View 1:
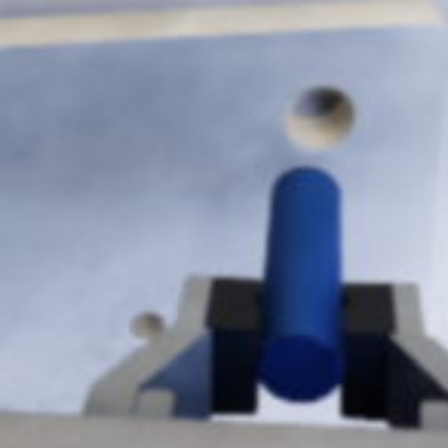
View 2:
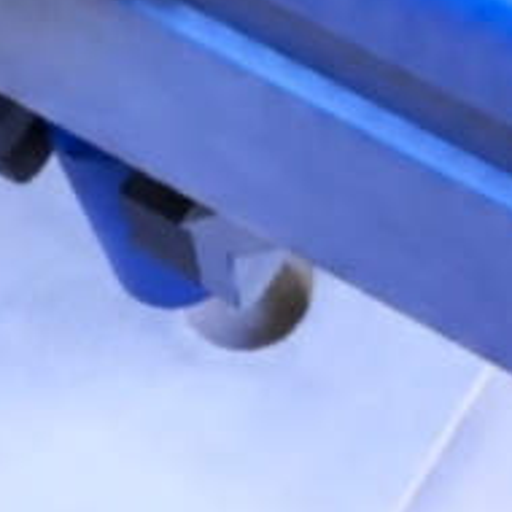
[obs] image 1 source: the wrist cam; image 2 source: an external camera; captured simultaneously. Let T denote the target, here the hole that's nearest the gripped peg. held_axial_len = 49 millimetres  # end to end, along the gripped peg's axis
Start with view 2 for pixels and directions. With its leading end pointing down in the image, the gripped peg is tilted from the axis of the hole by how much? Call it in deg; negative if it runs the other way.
5

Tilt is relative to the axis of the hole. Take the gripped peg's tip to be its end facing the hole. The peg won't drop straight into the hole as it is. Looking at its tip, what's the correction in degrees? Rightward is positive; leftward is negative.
-9°

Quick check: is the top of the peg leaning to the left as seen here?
Yes.

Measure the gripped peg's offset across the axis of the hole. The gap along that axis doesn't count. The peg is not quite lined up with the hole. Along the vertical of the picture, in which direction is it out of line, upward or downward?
Downward

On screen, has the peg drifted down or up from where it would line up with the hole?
Down
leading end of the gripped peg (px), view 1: (306, 195)
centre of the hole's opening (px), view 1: (319, 118)
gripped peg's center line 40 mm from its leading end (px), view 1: (300, 332)
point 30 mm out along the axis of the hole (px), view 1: (341, 195)
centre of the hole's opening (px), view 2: (242, 282)
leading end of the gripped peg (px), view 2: (174, 247)
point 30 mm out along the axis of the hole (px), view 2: (246, 217)
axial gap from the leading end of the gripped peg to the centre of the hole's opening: 22 mm
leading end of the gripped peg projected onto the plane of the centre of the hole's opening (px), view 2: (174, 293)
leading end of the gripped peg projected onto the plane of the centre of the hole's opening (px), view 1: (293, 140)

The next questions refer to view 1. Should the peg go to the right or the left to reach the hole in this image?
The right

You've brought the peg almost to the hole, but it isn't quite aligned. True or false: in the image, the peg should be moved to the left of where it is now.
False
